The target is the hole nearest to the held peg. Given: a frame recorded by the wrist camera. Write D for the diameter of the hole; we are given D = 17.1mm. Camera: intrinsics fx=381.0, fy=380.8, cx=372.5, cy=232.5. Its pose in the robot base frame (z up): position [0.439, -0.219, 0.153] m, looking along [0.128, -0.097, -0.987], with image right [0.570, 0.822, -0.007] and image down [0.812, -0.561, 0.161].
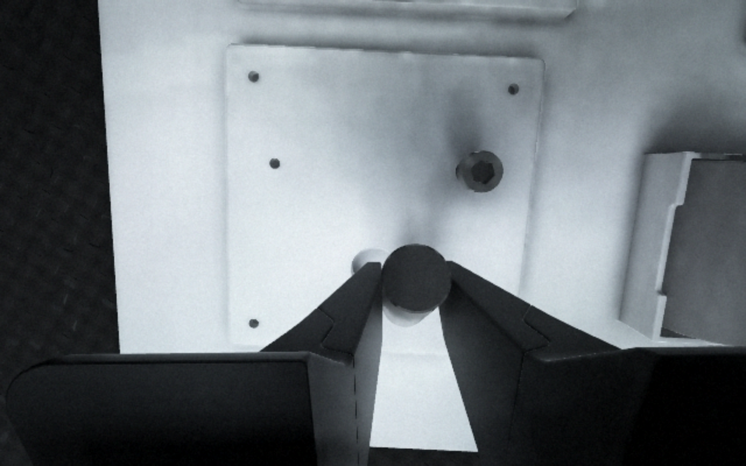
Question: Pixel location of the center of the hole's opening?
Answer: (374, 269)

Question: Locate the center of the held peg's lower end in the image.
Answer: (404, 303)

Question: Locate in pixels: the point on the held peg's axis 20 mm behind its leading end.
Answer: (408, 295)

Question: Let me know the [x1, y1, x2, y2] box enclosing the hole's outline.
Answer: [351, 247, 397, 291]

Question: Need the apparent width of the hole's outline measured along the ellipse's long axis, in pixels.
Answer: 46

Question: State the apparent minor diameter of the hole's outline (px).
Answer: 44

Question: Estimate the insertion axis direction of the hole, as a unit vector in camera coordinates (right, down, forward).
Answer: [0.01, -0.16, 0.99]

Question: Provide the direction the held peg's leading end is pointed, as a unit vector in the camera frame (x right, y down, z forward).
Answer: [0.03, 0.30, 0.95]

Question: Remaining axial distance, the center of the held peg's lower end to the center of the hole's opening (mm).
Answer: Can't tell exactly when looking along the axis: about 7 to 23 mm. A side view would settle it.

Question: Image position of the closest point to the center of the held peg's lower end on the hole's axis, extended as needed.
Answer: (373, 277)

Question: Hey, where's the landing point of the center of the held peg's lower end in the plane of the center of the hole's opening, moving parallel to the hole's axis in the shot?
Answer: (402, 293)

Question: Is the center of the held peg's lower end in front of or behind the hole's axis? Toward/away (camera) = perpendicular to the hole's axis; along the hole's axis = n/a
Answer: behind

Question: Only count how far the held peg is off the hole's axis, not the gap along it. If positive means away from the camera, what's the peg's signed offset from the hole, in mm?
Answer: +10.6 mm

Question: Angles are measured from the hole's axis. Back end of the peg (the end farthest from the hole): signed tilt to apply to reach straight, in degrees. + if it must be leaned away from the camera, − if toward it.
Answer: 27°

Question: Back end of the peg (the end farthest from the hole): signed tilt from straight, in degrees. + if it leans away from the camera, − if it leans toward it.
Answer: -27°

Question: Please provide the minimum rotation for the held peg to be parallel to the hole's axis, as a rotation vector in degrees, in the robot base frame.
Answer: [14, 23, 0]

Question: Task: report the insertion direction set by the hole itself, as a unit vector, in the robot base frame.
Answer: [0.00, 0.00, -1.00]

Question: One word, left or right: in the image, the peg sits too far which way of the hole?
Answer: right

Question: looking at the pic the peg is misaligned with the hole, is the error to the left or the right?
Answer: to the right

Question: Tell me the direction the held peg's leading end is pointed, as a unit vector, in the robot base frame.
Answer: [0.38, -0.24, -0.89]

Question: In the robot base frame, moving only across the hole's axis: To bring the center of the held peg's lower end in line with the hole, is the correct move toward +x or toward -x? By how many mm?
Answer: 13.9 mm -x

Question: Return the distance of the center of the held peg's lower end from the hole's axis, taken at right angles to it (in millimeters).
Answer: 14.3
